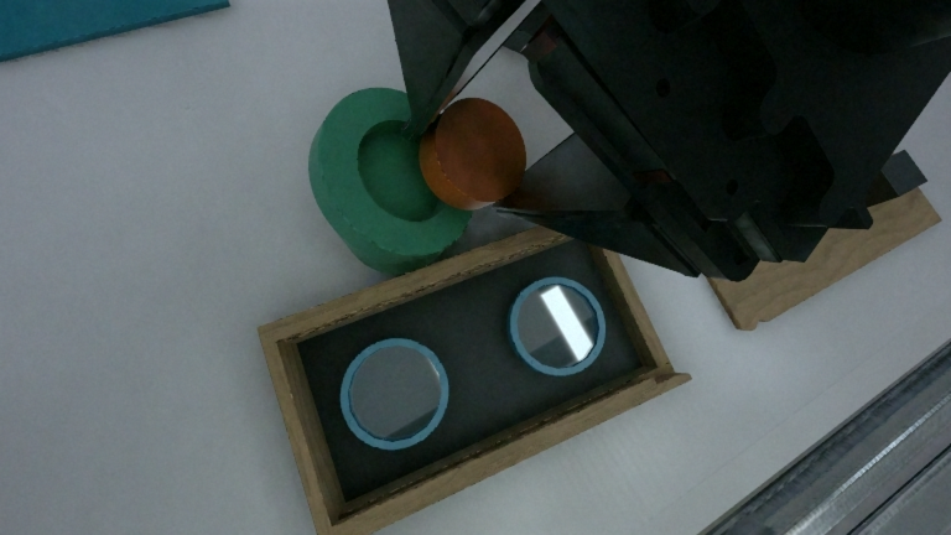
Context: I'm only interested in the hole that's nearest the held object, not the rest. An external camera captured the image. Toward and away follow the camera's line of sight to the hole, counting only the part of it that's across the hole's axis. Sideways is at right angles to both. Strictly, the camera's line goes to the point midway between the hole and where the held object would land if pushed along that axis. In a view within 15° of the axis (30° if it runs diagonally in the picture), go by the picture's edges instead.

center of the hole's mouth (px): [408, 170]
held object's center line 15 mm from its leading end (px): [483, 149]
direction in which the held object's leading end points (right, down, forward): [-0.46, 0.06, 0.88]
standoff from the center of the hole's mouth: 9 mm
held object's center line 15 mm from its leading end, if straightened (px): [489, 146]
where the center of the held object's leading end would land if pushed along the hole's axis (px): [451, 170]

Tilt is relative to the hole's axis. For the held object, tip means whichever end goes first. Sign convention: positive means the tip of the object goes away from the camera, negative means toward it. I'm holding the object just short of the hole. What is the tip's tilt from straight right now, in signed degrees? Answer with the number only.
11

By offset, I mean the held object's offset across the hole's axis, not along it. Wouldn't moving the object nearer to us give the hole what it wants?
Yes

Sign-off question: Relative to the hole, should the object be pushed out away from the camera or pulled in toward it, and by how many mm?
In toward the camera, 17 mm
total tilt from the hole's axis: 11°
